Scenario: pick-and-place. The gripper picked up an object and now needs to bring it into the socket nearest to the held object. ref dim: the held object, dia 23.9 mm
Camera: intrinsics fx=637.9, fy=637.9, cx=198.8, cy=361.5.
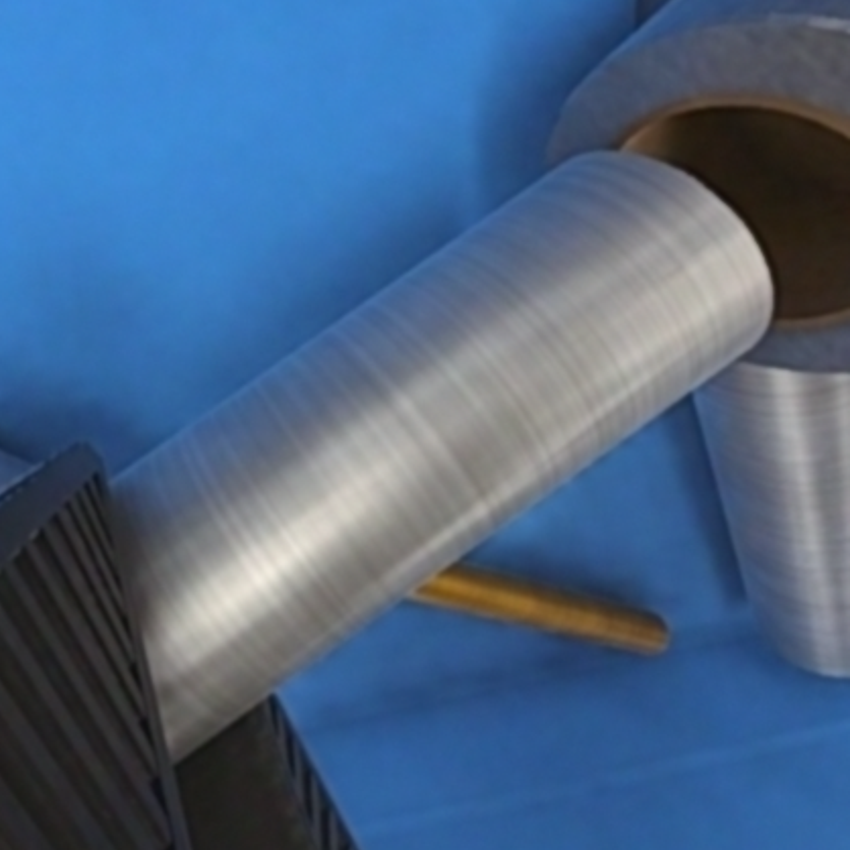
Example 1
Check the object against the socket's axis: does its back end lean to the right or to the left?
left
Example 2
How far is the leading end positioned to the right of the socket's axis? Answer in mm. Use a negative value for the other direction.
-3.5
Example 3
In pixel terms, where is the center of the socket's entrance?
(733, 221)
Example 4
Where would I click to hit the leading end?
(647, 254)
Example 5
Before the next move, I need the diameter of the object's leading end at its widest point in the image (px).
265 px
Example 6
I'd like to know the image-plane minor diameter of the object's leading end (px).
168 px
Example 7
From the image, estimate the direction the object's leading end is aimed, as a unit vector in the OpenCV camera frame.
[0.82, -0.57, 0.04]
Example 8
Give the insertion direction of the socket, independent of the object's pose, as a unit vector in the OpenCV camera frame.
[0.74, -0.65, 0.18]
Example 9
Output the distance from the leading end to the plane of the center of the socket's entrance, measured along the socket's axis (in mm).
9.2 mm
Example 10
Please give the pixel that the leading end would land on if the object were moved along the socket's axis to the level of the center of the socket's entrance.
(703, 197)
